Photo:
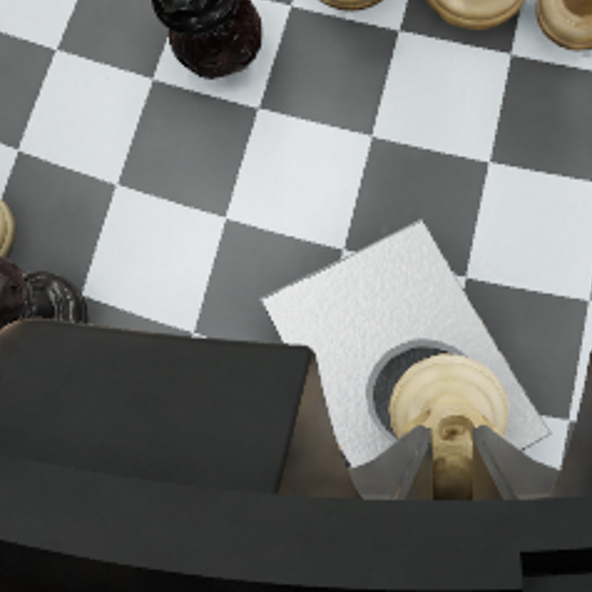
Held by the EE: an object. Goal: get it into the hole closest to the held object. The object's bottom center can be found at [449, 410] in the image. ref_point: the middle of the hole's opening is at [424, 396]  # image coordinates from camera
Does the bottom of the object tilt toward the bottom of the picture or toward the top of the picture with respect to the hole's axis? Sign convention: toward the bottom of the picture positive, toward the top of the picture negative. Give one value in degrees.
-12
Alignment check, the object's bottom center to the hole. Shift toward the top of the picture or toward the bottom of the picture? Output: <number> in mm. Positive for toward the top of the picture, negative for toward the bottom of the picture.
3.7
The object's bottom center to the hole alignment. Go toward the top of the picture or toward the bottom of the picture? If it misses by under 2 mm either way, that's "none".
up
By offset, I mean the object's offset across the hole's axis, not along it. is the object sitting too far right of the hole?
yes
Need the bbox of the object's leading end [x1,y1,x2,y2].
[389, 353, 508, 465]
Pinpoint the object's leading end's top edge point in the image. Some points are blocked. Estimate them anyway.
[450, 353]
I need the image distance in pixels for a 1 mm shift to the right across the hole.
3.9
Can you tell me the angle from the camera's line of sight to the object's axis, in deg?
12°
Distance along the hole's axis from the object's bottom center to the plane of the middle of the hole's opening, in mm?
Hard to tell from nearly end-on: roughly 0 to 19 mm. A look from the side would settle it.
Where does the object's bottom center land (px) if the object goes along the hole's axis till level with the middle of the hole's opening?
[448, 410]
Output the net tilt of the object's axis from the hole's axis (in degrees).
12°
